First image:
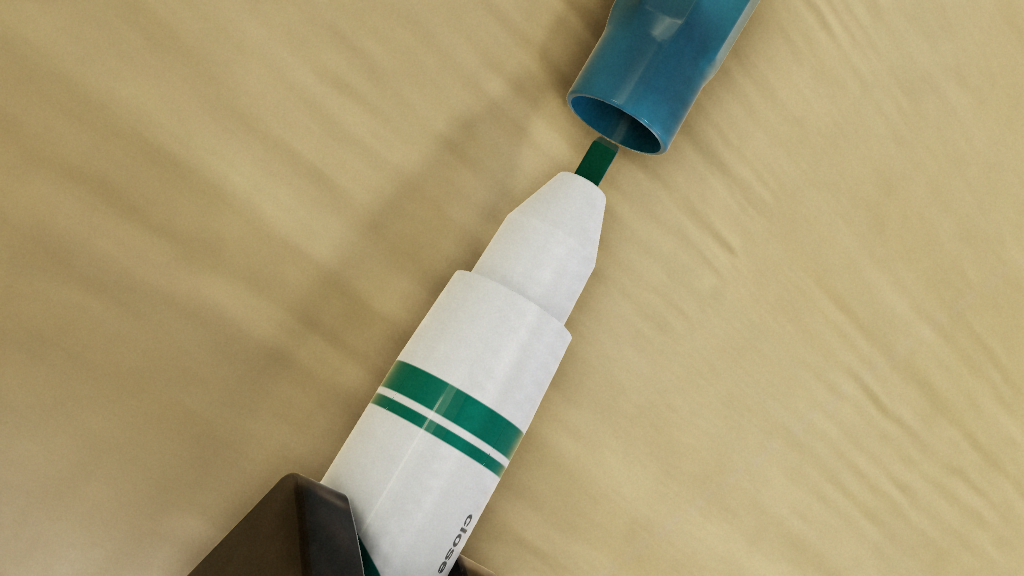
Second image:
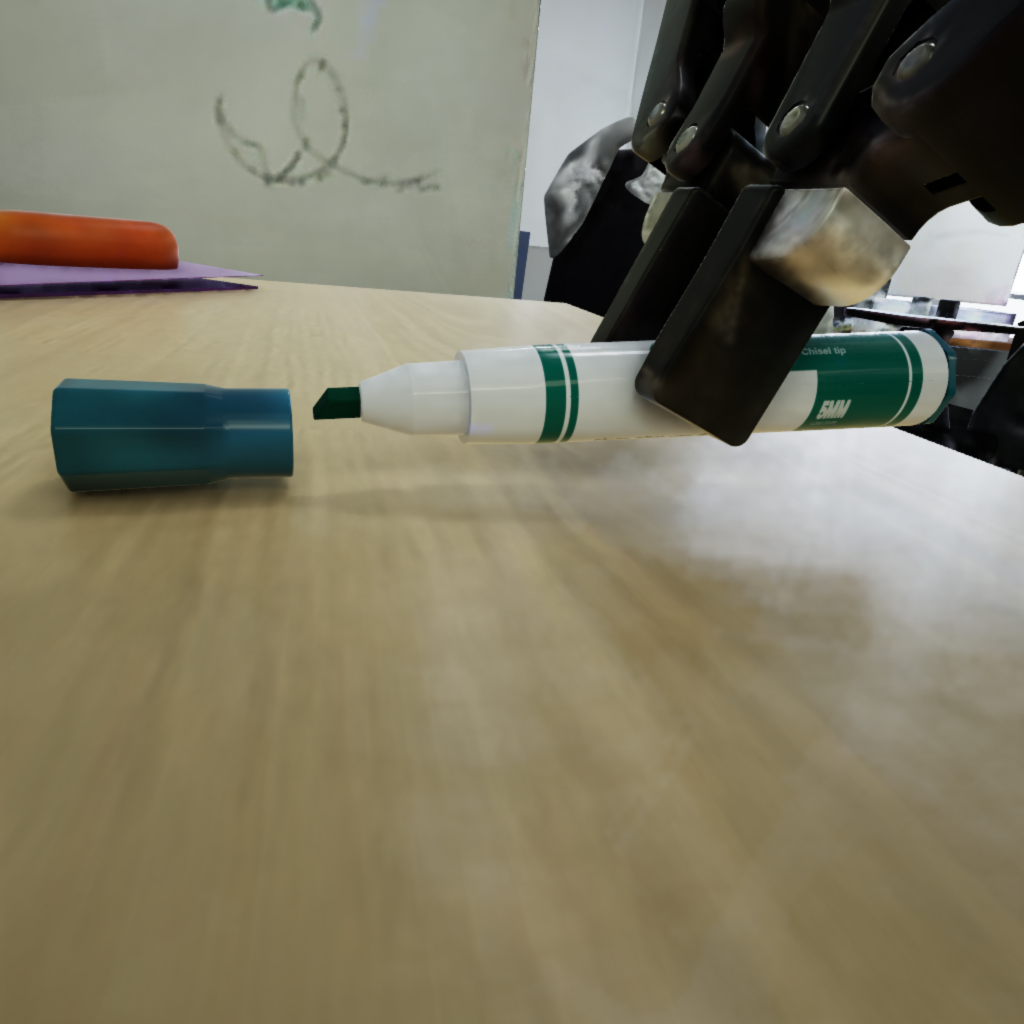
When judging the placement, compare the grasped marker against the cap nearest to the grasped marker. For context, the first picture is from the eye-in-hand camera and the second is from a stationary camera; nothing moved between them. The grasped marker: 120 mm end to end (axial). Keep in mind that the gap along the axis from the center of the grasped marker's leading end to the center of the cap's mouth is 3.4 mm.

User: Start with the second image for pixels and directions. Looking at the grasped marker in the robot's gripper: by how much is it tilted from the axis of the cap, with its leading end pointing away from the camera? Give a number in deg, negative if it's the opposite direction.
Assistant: 3
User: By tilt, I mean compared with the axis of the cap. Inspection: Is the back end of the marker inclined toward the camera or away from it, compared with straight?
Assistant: The back end is inclined 3° toward the camera.
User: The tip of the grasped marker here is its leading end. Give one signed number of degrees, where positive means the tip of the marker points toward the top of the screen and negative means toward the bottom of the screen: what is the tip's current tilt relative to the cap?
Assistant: -2
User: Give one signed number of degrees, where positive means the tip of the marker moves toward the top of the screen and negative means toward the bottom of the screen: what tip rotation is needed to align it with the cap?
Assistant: 2
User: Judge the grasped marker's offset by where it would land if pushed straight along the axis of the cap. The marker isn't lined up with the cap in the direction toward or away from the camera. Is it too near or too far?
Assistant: Too near
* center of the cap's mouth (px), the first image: (615, 125)
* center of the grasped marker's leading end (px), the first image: (611, 137)
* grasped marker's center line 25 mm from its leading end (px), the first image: (510, 311)
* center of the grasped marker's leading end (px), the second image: (312, 408)
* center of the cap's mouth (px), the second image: (290, 432)
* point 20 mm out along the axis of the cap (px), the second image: (409, 431)
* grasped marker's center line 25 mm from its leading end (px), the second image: (463, 401)
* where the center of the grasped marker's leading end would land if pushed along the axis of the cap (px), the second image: (290, 408)
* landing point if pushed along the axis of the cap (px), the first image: (624, 114)
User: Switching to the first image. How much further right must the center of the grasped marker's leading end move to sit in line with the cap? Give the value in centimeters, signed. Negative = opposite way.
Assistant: 0.0
